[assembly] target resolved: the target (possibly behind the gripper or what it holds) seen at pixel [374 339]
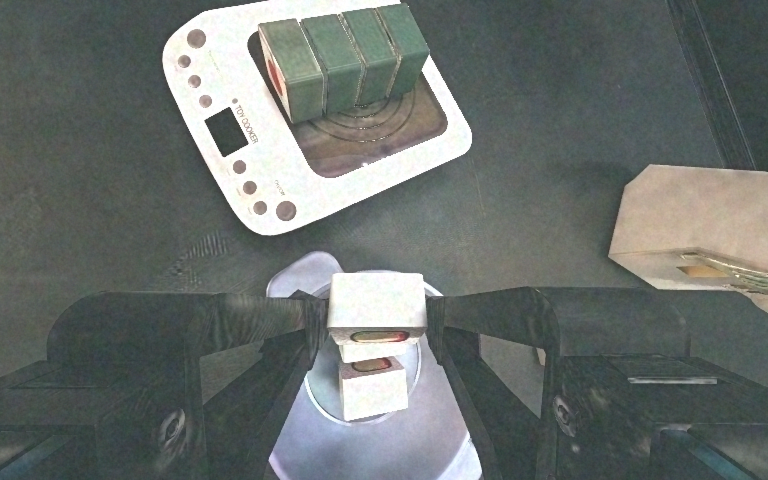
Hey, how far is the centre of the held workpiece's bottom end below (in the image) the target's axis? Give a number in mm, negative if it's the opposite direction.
+2.3
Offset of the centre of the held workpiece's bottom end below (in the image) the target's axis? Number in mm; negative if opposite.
+2.3
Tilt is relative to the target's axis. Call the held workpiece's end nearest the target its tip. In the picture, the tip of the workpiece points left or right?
right
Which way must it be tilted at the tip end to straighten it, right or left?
left
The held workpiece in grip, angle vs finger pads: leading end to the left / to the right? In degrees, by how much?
Left, 1 degree
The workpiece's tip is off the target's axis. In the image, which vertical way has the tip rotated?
Down
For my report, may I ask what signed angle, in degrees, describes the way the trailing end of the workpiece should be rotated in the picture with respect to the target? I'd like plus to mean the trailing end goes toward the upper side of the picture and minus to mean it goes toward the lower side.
-22°
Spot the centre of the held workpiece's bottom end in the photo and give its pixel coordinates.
[376, 348]
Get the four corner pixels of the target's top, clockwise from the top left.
[342, 324], [401, 316], [405, 354], [344, 364]
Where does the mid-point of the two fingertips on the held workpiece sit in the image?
[377, 309]
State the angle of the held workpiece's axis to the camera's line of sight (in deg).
8 degrees
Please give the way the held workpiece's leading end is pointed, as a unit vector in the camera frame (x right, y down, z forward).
[-0.04, 0.52, 0.85]
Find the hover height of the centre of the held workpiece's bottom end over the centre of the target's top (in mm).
11.4 mm
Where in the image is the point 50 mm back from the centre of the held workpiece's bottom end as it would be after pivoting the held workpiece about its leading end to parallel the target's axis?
[407, 383]
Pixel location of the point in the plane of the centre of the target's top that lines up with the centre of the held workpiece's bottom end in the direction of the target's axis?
[372, 343]
